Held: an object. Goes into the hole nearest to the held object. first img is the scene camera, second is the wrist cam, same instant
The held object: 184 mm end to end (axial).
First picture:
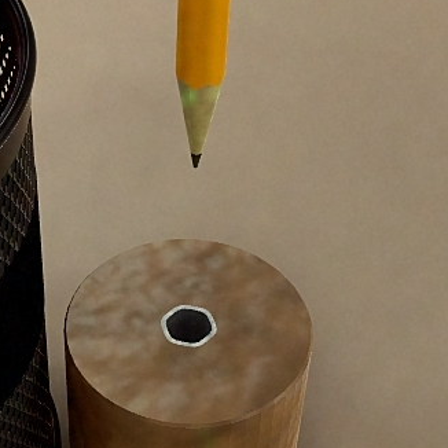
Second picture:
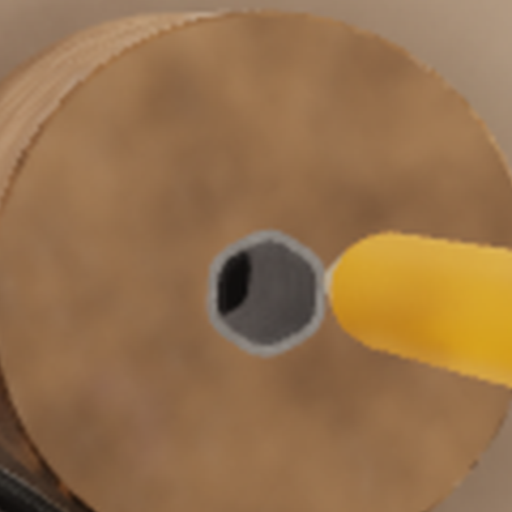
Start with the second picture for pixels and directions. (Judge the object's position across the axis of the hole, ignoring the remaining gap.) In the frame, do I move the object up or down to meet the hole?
down
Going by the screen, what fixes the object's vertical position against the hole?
Bring it lower
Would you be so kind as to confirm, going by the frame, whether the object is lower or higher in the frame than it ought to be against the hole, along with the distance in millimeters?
Higher, 3 mm
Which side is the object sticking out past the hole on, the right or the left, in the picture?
left
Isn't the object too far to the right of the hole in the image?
No
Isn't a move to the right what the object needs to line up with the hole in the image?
Yes
